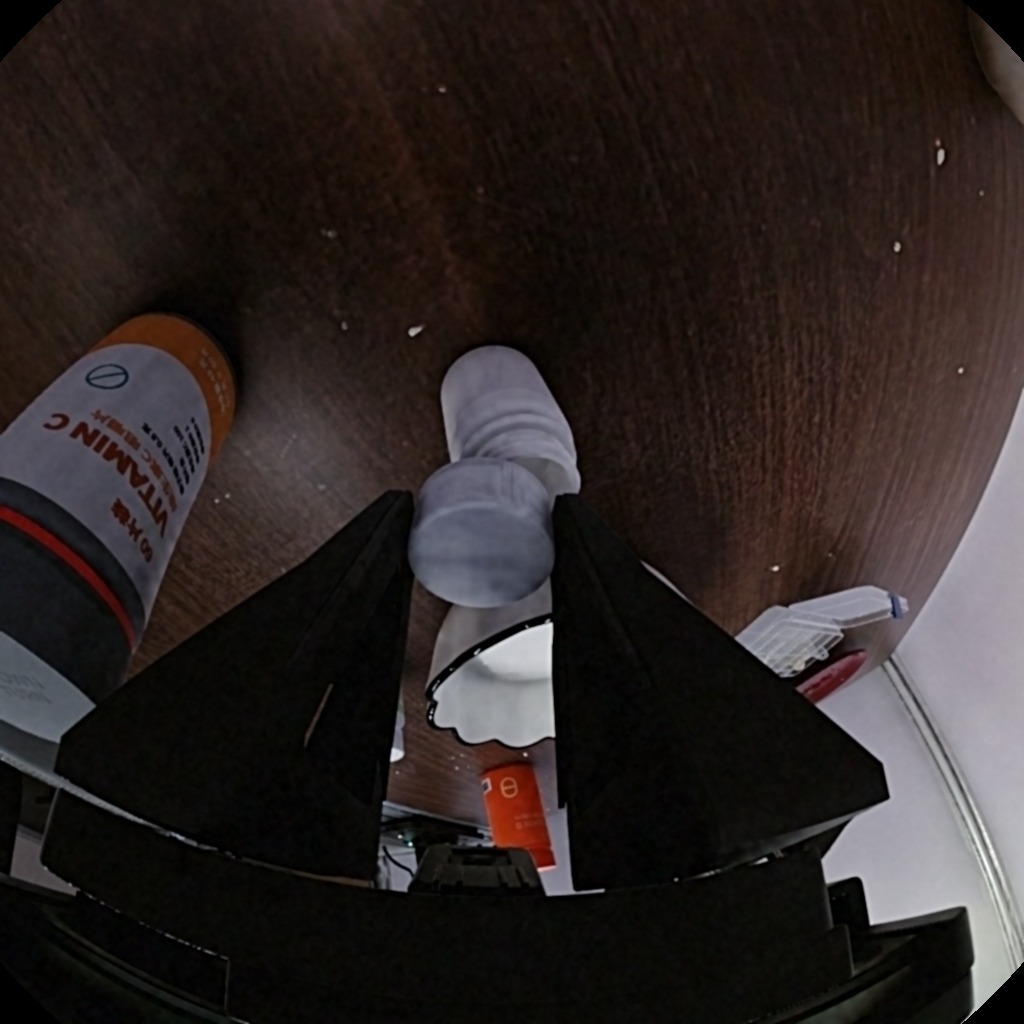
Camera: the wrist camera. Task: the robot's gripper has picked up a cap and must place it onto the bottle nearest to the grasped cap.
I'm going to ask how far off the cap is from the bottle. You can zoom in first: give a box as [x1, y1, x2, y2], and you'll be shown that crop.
[320, 280, 670, 630]
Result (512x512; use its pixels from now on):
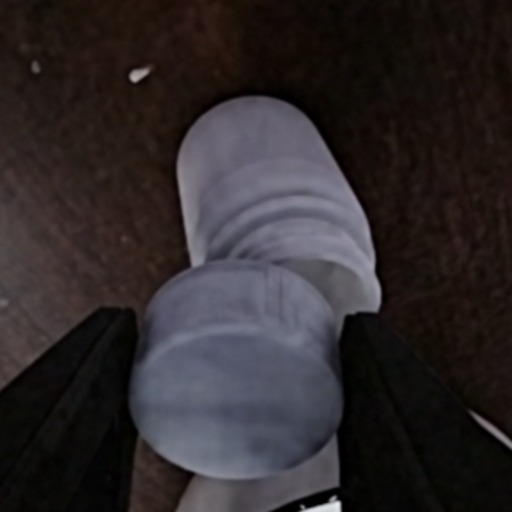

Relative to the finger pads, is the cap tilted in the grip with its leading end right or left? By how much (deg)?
0 degrees

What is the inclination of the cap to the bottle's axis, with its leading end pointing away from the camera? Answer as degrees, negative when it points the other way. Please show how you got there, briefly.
Leading end at [238, 341]
10 mm back along its center line: [236, 386]
If it were straight, that would be at [249, 389]
The difference has a component of 5.0 px toward the camera
At about 4.98 px/mm, that's 5.0 / 4.98 = 1.0 mm
Its tail end leans asin(1.0 / 10) = 6° that way, so its leading end points away from the camera
=> 6

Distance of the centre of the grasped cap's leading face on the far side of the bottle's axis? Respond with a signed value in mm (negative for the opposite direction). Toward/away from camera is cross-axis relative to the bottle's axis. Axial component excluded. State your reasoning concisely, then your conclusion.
Leading end at [238, 341], bottle at [304, 317]
Gap along the axis ≈ 5.0 mm
Pushed straight on, it lands at [234, 320]
Its miss has a component of 16.4 px toward the camera
Scale that way ≈ 4.79 px/mm
Offset = 16.4 / 4.79 = 3.4 mm
=> -3.4

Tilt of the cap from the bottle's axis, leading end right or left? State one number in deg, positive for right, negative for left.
9

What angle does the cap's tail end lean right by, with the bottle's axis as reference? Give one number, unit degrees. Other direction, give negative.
-9
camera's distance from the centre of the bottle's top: 10.9 cm
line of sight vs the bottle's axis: 42 degrees
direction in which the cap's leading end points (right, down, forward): [-0.01, -0.62, 0.78]
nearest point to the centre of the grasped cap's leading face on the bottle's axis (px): [311, 338]
